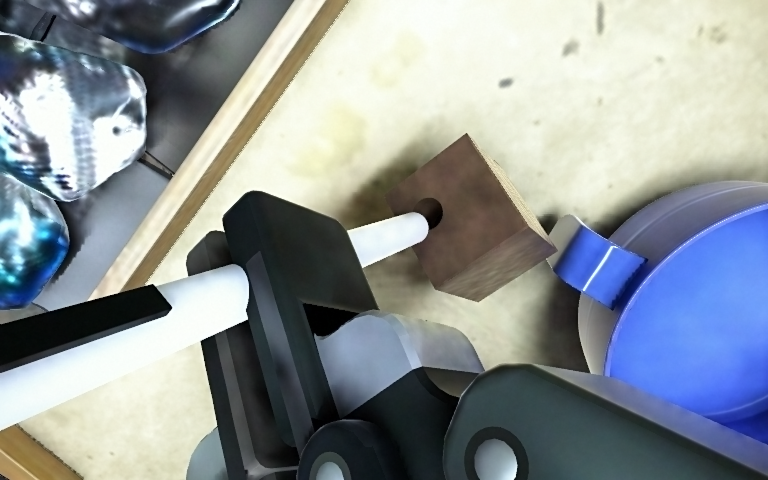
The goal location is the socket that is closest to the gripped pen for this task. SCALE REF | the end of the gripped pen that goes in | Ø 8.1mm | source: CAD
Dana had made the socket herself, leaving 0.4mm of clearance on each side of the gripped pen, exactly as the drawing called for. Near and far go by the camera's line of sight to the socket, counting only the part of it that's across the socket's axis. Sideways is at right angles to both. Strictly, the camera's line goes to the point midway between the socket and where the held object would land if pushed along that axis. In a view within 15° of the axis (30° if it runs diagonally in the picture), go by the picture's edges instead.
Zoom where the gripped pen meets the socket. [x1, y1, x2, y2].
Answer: [350, 140, 510, 300]
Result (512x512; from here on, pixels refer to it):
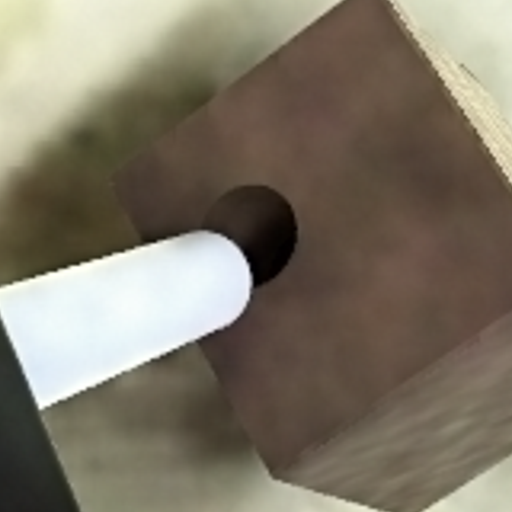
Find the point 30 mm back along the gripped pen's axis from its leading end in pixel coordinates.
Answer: (60, 333)
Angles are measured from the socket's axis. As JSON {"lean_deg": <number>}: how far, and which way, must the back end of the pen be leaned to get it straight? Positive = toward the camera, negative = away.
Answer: {"lean_deg": -14.4}
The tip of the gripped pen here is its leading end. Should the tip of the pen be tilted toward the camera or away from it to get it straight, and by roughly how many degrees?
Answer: Toward the camera, 14.4°
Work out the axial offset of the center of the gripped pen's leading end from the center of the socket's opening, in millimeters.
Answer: 3.8 mm
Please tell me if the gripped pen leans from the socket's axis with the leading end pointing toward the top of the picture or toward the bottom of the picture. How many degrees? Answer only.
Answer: up, 14.5 degrees
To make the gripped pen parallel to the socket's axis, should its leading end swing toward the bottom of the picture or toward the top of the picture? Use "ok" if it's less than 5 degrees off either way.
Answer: down
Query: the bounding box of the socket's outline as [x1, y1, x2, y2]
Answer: [199, 184, 296, 289]
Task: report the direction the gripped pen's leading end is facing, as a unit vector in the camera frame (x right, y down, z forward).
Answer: [0.38, -0.14, 0.91]
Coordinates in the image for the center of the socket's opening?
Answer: (247, 236)
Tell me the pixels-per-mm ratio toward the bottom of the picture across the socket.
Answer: 11.9
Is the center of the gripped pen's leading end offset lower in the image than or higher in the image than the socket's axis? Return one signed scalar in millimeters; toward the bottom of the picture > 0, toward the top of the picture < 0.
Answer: 4.6
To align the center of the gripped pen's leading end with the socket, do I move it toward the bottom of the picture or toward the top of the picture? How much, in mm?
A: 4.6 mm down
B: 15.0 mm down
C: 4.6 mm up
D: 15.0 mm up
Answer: C
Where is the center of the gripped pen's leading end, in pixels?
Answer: (209, 278)
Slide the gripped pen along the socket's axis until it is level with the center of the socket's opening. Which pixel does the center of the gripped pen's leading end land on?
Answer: (228, 288)
